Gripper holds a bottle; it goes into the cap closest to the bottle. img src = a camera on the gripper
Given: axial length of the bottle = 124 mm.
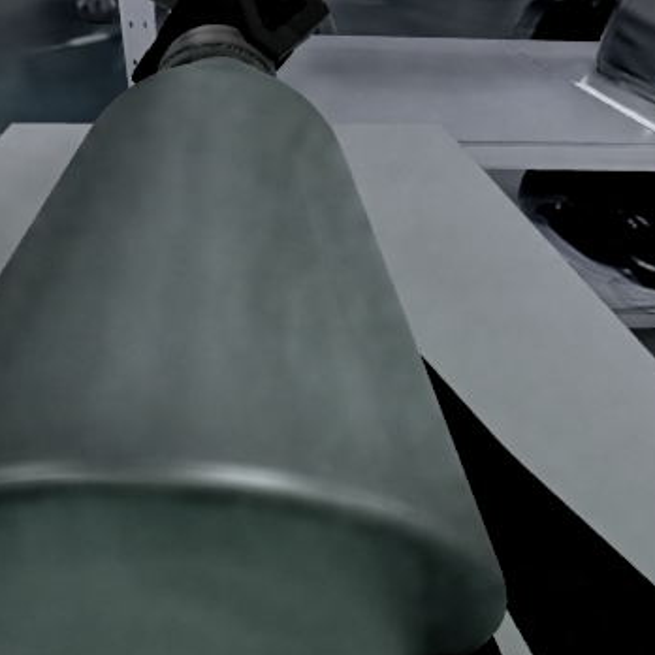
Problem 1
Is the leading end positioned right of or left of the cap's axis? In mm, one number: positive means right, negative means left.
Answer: 2

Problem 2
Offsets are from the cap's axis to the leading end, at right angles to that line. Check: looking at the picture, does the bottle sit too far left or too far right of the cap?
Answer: Too far right

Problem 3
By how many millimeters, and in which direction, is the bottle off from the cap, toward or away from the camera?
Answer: 3 mm toward the camera

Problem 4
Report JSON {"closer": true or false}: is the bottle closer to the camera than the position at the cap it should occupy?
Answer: {"closer": true}

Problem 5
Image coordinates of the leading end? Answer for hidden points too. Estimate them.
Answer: [220, 110]

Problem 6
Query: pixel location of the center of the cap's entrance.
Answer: [214, 110]

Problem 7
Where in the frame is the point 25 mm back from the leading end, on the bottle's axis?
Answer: [217, 147]

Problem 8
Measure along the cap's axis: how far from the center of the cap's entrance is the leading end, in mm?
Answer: 5 mm

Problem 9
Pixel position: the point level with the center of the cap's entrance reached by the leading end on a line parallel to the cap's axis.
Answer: [221, 104]
